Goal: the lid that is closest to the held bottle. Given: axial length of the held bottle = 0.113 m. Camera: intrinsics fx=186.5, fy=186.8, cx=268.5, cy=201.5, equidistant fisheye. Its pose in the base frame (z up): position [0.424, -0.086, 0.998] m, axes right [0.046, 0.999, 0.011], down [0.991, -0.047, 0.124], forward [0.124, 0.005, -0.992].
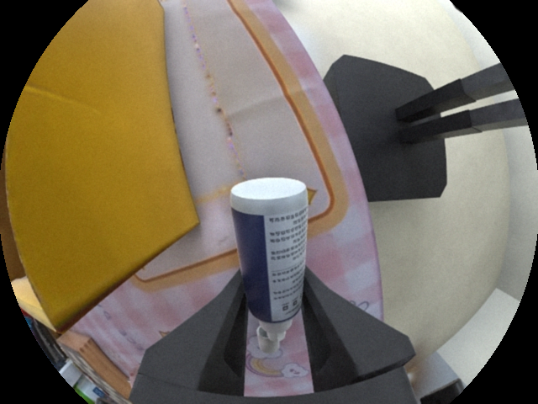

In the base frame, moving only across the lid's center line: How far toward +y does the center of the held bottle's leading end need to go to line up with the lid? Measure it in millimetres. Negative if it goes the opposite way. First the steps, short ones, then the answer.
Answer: Move to the right ≈ -6.2 mm, along [0.00, 1.00, -0.02]
Move away from the viewer ≈ 9.0 mm, along [0.00, -0.02, -1.00]
y: -6.2 × 1.0 + 9.0 × -0.02 = -6.4 mm
So: -6.4
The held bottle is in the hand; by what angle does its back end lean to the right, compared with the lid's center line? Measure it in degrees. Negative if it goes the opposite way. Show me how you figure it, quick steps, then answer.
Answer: Leading end at [276, 334]
50 mm back along its center line: [274, 293]
If it were straight, that would be at [274, 280]
The difference has a component of 1.1 px to the left
At about 1.69 px/mm, that's 1.1 / 1.69 = 0.7 mm
Its back end leans asin(0.7 / 50) = 1° that way, so its leading end points to the right
So: -1
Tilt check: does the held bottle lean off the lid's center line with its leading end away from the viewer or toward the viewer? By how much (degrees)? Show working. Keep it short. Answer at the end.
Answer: If it were straight, the held bottle would be seen about 42° from end-on
It's seen about 28° from end-on
Its back end leans 42 - 28 = 14° toward the viewer, so its leading end points away from the viewer
So: away, 14 degrees
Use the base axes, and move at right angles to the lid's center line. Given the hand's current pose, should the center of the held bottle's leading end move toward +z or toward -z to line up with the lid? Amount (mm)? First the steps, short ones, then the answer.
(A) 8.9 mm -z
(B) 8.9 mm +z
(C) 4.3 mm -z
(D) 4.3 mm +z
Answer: Move to the right ≈ -6.2 mm, along [0.00, 1.00, -0.02]
Move away from the viewer ≈ 9.0 mm, along [0.00, -0.02, -1.00]
z: -6.2 × -0.02 + 9.0 × -1.0 = -8.9 mm
So: A
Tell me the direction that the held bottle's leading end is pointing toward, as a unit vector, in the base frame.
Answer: [0.97, 0.01, -0.24]
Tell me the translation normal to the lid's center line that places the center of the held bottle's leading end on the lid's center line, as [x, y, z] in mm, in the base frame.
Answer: [0.0, -6.3, -8.9]
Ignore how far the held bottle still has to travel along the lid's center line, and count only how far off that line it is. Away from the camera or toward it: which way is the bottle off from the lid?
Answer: toward
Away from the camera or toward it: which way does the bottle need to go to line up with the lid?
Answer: away
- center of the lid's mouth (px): [268, 330]
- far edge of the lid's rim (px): [268, 324]
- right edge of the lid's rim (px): [277, 330]
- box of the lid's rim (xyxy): [258, 324, 277, 337]
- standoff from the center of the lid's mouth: 4.7 mm
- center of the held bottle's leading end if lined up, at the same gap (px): [267, 326]
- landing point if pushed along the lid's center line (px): [276, 338]
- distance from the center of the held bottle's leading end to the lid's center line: 10.9 mm
